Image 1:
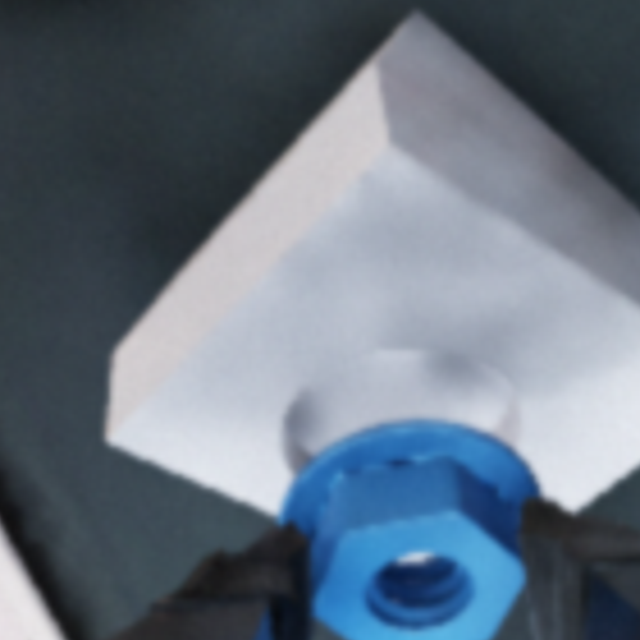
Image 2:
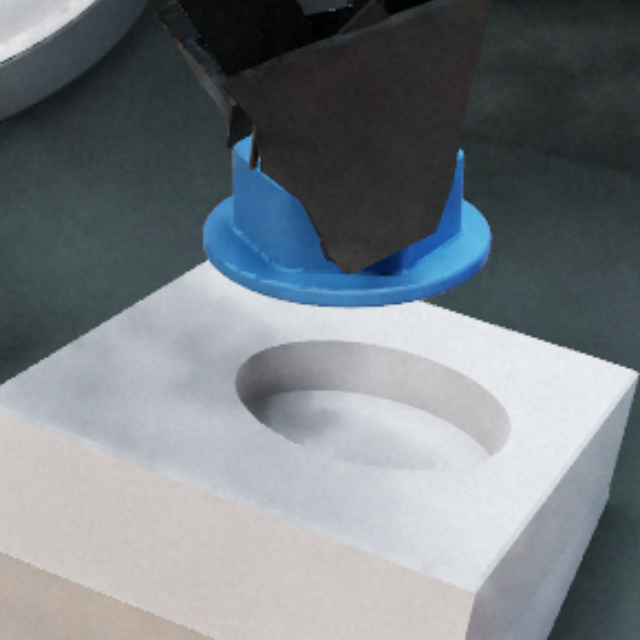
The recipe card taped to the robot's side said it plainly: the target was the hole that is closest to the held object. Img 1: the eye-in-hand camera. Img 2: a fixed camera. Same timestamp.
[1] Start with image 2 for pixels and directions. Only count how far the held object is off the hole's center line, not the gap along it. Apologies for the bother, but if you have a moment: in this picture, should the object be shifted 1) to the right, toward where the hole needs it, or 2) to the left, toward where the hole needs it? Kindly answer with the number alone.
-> 1

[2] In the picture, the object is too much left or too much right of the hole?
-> Too much left

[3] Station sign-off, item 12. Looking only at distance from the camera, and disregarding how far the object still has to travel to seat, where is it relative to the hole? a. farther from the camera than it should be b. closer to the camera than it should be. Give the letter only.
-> b

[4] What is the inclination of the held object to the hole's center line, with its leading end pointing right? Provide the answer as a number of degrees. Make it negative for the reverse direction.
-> 9

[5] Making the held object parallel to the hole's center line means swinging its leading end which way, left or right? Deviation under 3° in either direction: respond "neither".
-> left

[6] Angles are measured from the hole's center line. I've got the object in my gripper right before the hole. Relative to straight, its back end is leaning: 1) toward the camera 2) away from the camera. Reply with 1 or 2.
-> 1

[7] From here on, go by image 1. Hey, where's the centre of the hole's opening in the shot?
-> [402, 435]

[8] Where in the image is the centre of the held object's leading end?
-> [411, 522]

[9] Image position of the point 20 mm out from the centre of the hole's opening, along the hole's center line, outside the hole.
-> [417, 548]

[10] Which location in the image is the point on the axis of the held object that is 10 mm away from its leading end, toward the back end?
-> [418, 578]

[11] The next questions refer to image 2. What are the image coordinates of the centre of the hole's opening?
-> [373, 401]

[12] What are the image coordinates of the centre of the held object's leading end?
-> [346, 245]

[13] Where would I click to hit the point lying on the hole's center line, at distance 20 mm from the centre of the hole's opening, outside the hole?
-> [402, 255]

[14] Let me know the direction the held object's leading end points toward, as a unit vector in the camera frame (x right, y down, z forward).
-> [0.00, 0.89, 0.46]

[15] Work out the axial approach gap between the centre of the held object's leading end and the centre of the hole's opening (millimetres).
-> 21.5 mm

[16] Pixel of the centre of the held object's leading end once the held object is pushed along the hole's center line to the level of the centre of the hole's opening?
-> [316, 403]

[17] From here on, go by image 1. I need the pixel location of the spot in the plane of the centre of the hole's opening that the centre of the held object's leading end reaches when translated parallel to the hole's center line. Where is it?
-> [394, 398]

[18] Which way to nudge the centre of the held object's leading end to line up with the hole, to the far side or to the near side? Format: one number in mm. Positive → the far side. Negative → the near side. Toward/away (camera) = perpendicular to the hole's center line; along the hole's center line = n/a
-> 8.0

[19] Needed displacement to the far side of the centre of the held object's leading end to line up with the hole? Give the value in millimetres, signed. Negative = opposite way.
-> 8.0
